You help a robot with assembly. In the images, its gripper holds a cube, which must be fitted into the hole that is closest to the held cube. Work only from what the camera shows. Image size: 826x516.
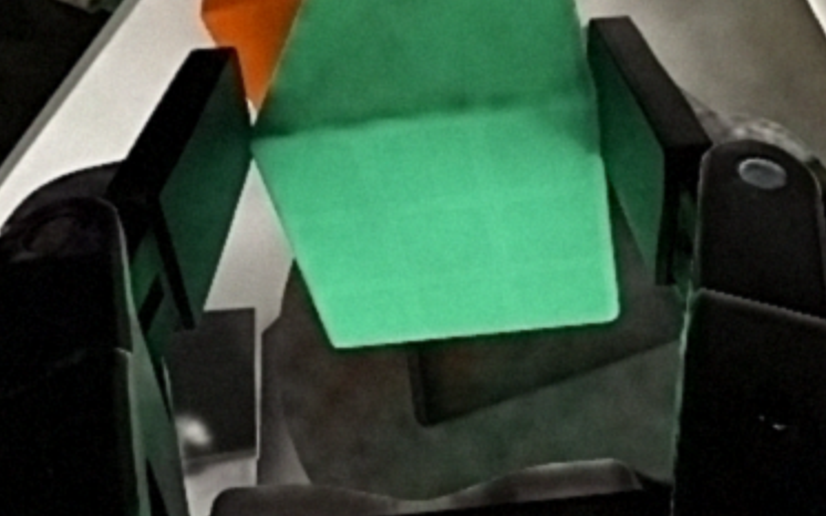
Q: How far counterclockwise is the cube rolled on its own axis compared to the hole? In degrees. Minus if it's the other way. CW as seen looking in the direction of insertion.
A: -12

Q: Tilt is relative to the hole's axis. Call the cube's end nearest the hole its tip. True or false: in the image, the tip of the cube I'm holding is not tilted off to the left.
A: False

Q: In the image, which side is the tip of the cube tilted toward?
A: Left

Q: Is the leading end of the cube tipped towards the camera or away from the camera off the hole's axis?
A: towards

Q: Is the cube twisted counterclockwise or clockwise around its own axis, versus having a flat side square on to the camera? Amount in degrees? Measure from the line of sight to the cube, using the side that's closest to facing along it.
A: 14 degrees clockwise
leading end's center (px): (472, 227)
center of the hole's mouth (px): (520, 258)
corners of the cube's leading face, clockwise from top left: (367, 157), (581, 128), (619, 324), (332, 353)
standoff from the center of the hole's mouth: 17.7 mm
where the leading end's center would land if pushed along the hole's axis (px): (489, 267)
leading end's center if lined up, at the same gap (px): (504, 217)
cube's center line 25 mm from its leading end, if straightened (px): (443, 160)
